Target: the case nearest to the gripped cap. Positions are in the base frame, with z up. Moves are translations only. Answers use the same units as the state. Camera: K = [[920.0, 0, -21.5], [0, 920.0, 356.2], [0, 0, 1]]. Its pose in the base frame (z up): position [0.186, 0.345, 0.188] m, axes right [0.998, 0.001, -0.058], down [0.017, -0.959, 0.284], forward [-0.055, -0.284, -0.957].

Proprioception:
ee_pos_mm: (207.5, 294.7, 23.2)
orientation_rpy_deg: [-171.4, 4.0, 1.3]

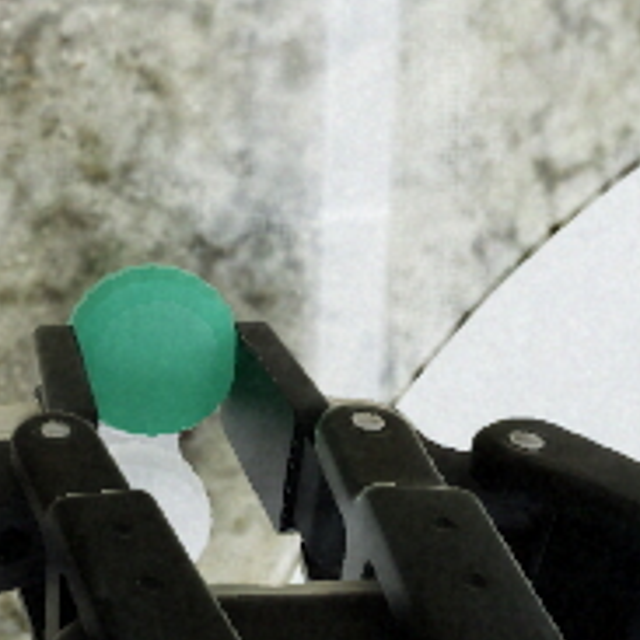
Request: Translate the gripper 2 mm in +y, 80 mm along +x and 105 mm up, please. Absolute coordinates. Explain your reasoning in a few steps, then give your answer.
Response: Now at (207.5, 294.7, 23.2)
Move by (80.0, 2.0, 105.0)
x: 207.5 + 80.0 = 287.5
y: 294.7 + 2.0 = 296.7
z: 23.2 + 105.0 = 128.2
Final answer: (287.5, 296.7, 128.2)

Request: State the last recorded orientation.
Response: [-171.4, 4.0, 1.3]

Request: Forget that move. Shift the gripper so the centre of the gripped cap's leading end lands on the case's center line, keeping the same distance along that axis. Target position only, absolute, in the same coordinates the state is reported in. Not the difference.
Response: (207.7, 286.9, 23.2)
